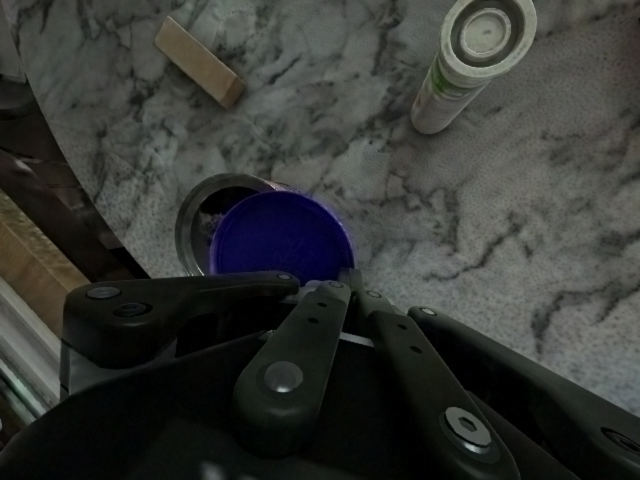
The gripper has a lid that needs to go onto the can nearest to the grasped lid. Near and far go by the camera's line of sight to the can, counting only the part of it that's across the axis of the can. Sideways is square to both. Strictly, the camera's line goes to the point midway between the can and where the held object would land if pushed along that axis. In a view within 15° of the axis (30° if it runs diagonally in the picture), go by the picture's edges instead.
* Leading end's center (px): (282, 265)
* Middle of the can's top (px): (234, 242)
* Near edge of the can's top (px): (295, 214)
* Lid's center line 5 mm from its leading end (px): (279, 267)
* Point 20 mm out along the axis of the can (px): (215, 248)
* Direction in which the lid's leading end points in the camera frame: [0.20, -0.11, 0.97]
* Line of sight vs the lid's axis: 24°
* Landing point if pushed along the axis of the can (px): (283, 264)

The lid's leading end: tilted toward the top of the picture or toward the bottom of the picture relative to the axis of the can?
Down

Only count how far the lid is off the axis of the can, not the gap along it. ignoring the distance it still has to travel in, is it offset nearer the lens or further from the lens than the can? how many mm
nearer the lens, 23.8 mm

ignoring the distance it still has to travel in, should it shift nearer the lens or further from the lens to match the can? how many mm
further from the lens, 23.8 mm

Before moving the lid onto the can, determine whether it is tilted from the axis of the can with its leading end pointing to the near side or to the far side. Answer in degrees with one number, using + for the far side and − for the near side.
0

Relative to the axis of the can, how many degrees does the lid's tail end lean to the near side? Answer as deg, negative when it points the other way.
0
